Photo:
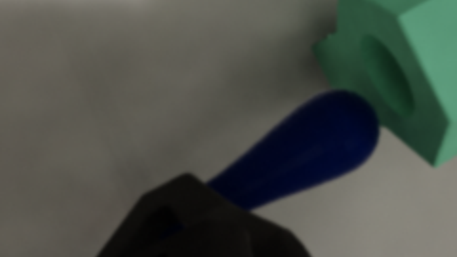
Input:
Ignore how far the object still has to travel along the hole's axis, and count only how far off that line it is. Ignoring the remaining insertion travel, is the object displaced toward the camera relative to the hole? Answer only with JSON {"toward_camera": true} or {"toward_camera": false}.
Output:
{"toward_camera": false}
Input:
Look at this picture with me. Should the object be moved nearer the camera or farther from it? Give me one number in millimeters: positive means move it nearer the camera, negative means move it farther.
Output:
+10.8 mm
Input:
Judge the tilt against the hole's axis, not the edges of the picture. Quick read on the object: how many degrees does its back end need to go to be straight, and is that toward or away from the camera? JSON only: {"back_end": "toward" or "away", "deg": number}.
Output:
{"back_end": "toward", "deg": 12.8}
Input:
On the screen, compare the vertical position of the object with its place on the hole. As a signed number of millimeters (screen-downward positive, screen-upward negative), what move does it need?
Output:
-5.4 mm
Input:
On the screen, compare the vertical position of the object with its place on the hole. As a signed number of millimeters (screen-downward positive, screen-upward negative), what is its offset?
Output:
+5.4 mm
